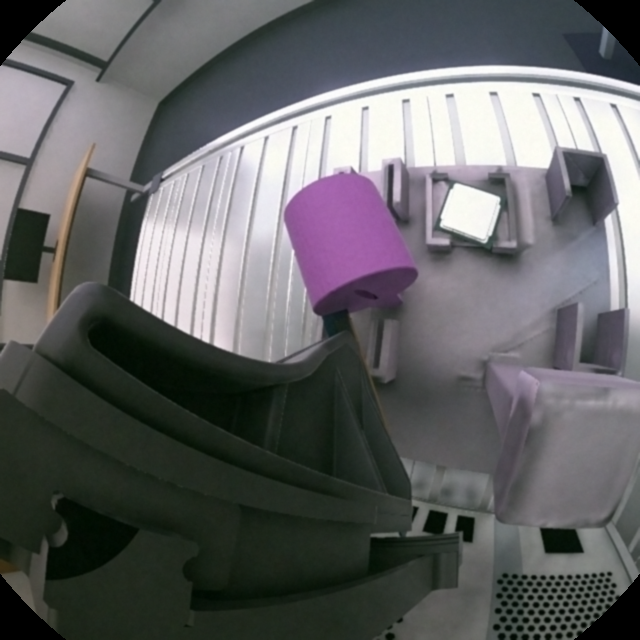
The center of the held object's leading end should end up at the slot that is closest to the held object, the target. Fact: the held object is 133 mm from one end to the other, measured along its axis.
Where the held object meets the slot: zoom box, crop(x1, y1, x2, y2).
crop(250, 220, 400, 370)
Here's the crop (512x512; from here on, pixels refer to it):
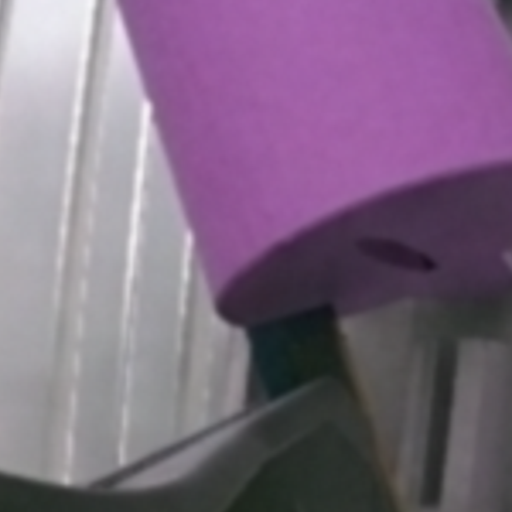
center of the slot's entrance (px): (399, 256)
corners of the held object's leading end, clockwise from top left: (243, 328), (253, 325), (331, 301), (323, 304)
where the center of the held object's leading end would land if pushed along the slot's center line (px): (283, 288)
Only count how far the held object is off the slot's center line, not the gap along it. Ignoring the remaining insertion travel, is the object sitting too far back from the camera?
No.
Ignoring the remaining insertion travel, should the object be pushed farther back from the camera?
Yes.
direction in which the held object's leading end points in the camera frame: [-0.34, -0.94, 0.02]
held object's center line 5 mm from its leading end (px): (304, 348)
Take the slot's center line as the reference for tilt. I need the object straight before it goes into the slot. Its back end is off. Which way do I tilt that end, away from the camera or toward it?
Toward the camera.
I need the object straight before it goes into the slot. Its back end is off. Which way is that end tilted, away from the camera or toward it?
Away from the camera.
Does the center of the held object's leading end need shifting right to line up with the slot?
yes
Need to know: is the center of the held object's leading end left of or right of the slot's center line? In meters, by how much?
left, 0.0171 m
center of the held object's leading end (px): (291, 314)
